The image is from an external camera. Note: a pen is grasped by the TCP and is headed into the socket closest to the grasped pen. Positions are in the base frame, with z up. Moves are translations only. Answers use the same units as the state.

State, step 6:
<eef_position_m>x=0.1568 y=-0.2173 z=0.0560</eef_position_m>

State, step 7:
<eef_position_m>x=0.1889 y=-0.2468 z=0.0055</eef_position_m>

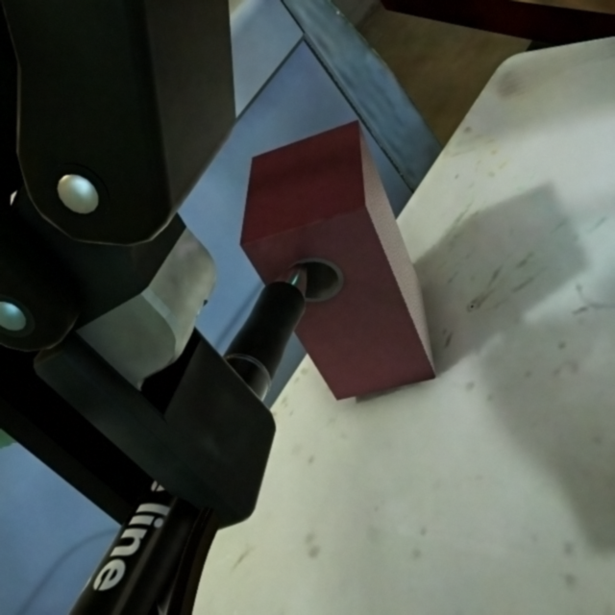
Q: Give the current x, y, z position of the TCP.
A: x=0.1889 y=-0.2468 z=0.0055
